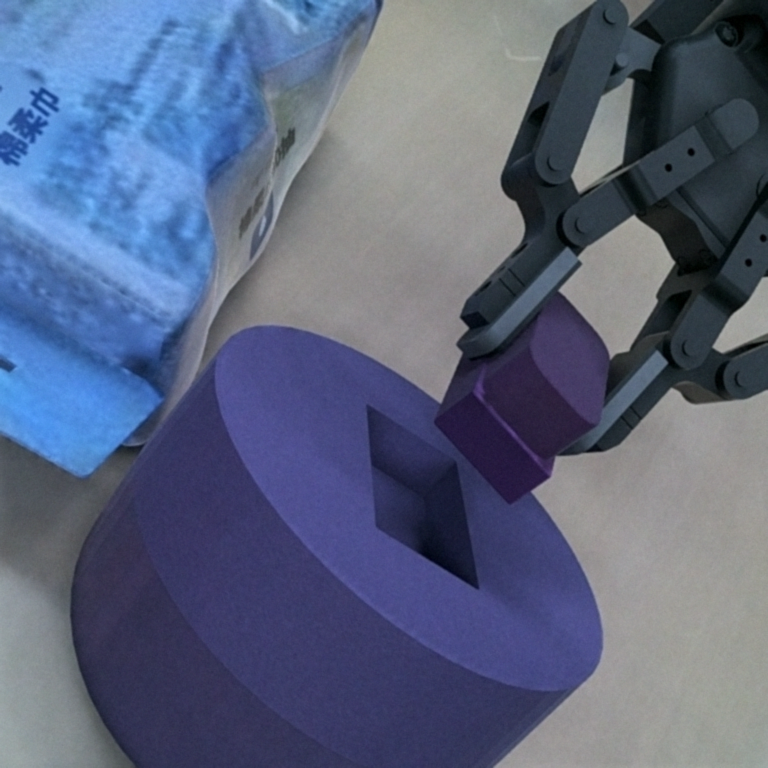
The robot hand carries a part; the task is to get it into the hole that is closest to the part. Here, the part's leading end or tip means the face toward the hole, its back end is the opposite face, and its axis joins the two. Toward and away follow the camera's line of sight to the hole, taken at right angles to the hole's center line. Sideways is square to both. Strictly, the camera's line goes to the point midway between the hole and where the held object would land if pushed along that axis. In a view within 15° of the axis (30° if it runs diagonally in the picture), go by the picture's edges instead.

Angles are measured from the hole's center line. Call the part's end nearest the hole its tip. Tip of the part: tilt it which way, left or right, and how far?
10.0° to the right

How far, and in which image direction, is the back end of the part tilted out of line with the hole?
10.0° to the right

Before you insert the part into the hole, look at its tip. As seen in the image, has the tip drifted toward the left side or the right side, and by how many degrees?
The left side, 10.0 degrees

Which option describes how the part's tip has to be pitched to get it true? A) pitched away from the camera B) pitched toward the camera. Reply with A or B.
B

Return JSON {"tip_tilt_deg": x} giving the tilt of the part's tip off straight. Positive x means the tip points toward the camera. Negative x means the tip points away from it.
{"tip_tilt_deg": -3.8}

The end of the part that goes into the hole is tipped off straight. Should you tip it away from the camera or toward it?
toward

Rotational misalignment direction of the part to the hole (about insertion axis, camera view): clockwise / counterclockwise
clockwise

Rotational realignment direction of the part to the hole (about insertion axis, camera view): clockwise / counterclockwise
counterclockwise

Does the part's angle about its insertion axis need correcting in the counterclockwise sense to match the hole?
Yes.

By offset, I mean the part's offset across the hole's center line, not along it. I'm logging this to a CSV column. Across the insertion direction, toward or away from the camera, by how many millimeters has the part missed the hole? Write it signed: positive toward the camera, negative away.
-4
